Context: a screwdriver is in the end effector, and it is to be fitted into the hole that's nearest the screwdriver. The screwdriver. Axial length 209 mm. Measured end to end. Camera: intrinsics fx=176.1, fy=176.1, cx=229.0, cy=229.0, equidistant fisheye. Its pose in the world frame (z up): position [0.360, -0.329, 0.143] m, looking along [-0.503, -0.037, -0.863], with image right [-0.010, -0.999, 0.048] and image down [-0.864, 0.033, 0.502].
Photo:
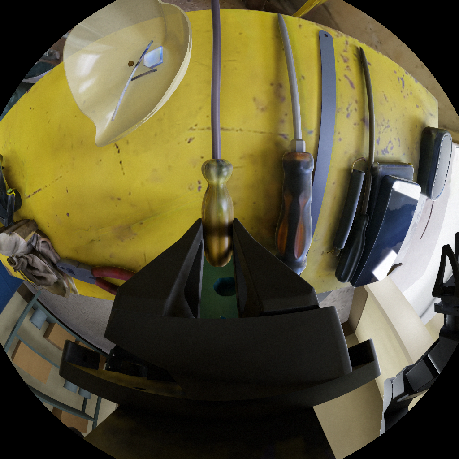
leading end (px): (218, 262)
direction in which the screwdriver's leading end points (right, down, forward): [0.01, 0.90, 0.44]
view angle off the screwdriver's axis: 53°
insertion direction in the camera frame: [0.01, 0.86, 0.50]
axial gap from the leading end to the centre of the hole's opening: 29.0 mm
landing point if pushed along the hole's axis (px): (220, 288)
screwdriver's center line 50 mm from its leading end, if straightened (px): (215, 196)
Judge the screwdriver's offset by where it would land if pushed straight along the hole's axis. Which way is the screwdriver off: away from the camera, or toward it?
toward
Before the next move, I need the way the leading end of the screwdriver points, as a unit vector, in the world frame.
[-1.00, 0.01, 0.07]
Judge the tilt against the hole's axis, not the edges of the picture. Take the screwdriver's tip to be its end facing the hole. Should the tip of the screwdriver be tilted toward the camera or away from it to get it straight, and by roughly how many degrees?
Away from the camera, 4°
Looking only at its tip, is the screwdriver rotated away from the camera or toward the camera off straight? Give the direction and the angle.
Toward the camera, 4°
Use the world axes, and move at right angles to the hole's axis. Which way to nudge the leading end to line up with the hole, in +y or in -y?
-y
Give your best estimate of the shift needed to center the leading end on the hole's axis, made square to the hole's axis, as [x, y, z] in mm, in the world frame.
[0.0, -5.4, -3.1]
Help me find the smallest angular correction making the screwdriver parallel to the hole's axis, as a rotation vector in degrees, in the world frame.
[0, -4, 0]
